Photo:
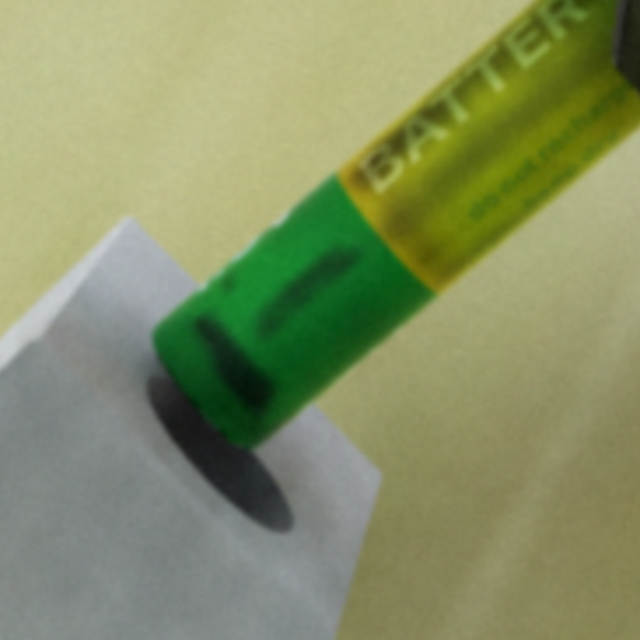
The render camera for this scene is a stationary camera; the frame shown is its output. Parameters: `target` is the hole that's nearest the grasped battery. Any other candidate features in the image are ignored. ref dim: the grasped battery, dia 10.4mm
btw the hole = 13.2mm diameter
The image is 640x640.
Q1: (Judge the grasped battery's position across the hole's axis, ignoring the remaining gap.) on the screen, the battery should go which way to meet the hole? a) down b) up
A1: a
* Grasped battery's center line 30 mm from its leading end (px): (559, 86)

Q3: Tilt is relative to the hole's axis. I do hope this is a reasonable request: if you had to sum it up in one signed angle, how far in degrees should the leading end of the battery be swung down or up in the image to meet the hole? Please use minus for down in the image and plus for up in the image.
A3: -3°

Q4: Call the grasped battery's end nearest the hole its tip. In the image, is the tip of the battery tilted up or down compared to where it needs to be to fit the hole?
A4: up
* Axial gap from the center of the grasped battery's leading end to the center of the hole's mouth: 0.06 cm
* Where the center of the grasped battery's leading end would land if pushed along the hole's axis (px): (193, 399)
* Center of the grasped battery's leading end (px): (199, 393)

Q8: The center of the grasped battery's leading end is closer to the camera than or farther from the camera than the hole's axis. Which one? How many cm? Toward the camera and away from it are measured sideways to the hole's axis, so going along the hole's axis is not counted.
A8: Farther, 0.44 cm

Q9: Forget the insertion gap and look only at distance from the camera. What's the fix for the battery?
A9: Move it toward the camera.
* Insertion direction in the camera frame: [-0.71, 0.64, 0.30]

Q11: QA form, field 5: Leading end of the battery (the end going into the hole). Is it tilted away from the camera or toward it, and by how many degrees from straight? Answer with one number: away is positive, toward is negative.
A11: -3°

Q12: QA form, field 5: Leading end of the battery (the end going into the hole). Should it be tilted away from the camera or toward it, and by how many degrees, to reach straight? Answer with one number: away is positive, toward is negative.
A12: 3°
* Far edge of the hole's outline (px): (239, 435)
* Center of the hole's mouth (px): (220, 454)
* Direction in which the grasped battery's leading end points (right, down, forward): [-0.75, 0.62, 0.24]
